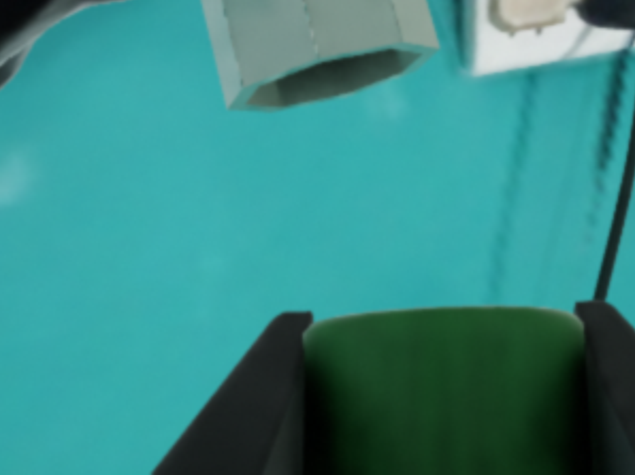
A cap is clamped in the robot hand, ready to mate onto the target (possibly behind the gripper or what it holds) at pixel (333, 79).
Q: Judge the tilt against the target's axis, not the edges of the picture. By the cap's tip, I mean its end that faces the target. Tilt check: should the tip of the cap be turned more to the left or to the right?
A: left
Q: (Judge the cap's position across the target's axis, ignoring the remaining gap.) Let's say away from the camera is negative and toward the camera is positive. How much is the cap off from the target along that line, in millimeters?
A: -2.9 mm
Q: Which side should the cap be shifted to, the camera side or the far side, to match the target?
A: The camera side, 2.9 mm.
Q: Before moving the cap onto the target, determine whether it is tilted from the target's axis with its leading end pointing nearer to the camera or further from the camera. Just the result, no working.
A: further
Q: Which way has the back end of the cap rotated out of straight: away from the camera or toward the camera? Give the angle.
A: Toward the camera, 4°
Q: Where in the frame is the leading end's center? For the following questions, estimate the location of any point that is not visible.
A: x=442, y=318
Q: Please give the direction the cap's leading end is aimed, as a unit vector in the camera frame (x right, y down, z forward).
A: [-0.04, -0.94, 0.34]
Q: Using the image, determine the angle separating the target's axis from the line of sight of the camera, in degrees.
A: 78
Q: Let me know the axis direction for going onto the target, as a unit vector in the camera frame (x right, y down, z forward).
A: [-0.28, -0.93, 0.25]
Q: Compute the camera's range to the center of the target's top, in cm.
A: 11.0 cm
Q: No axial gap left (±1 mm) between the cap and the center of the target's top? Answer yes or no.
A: no
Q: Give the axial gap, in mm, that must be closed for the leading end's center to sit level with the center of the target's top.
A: 20.7 mm
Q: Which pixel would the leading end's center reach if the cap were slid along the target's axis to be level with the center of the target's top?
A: x=377, y=74
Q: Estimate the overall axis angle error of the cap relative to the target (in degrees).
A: 14
